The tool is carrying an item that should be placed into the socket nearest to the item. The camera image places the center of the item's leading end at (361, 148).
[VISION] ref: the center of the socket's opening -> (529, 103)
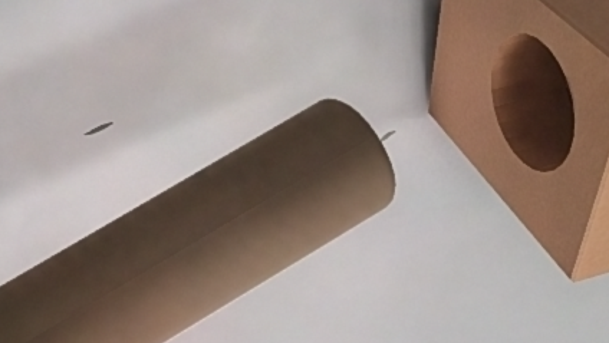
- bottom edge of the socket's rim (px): (547, 172)
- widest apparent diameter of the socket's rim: 142 px
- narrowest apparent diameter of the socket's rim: 78 px
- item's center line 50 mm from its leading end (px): (153, 272)
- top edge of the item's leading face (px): (332, 95)
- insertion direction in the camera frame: [0.96, -0.25, 0.10]
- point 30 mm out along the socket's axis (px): (395, 138)
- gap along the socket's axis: 36.6 mm
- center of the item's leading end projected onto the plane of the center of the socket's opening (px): (525, 105)
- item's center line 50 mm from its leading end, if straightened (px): (126, 210)
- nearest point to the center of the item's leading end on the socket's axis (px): (364, 146)
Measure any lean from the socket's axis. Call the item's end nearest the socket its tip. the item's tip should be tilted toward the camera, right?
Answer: yes
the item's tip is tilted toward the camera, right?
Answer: no
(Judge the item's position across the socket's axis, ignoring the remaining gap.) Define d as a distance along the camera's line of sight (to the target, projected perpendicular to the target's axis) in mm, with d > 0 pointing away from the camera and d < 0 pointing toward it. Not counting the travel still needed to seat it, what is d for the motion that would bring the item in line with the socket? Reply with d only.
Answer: -1.9
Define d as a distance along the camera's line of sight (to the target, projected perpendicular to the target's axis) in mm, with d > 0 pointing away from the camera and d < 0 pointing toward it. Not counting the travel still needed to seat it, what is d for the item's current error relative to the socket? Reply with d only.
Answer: 1.9
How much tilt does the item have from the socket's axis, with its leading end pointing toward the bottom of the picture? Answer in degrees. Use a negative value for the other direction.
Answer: -15
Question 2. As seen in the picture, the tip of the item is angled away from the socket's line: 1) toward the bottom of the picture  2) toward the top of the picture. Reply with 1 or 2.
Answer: 2
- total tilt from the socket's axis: 15°
